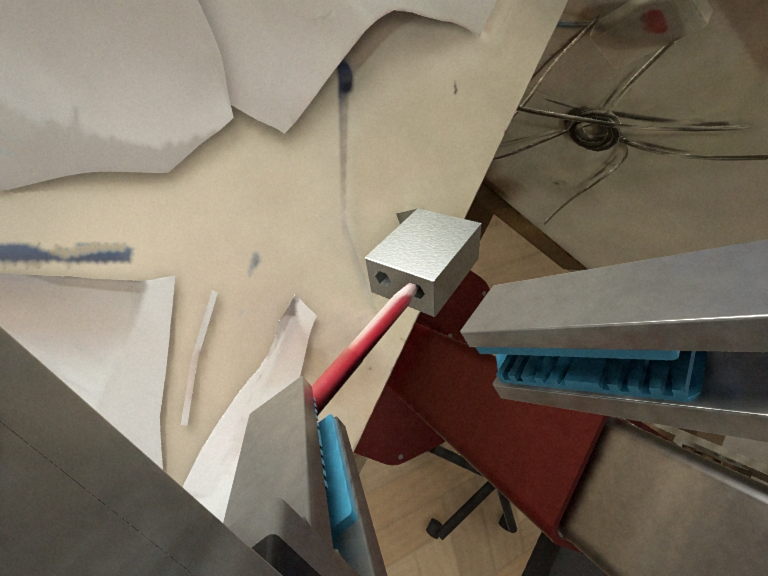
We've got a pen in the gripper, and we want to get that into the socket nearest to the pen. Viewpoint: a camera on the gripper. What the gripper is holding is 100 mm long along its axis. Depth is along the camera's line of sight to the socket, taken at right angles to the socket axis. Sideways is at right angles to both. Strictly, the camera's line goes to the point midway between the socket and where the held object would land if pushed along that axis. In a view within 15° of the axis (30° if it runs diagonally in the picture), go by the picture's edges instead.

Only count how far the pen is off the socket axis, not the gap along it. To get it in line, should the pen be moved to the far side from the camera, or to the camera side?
To the far side from the camera, 7 mm.
